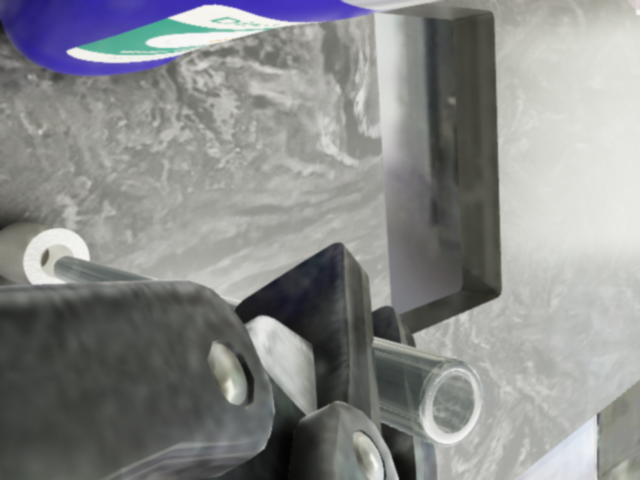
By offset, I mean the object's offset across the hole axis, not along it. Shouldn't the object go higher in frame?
Yes

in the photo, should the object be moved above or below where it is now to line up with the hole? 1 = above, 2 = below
1

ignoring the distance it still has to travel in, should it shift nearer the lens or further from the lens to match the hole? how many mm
nearer the lens, 2.8 mm

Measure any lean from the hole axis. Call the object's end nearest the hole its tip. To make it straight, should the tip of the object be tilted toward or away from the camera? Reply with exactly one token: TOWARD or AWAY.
TOWARD

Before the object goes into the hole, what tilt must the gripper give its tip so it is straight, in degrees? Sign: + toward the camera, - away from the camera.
+11°
